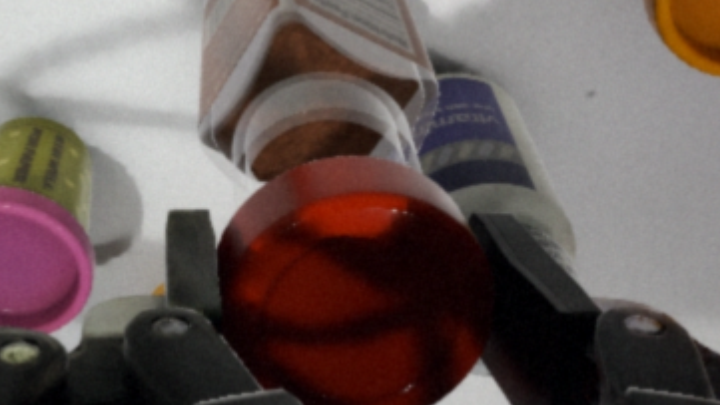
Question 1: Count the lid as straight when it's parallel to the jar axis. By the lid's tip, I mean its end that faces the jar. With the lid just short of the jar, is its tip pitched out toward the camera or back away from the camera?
Back away from the camera
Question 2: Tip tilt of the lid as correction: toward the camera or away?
As correction, the tip should be tilted 8° toward the camera.
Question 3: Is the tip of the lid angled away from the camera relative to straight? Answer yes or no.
yes
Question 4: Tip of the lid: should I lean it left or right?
Right.
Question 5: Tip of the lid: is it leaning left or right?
Left.
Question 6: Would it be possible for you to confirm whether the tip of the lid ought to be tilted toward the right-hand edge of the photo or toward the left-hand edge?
It ought to be tilted toward the right-hand edge.
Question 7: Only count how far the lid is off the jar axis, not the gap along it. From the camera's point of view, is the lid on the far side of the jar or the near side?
The near side
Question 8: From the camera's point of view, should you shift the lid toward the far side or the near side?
The far side
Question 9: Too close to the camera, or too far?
Too close.
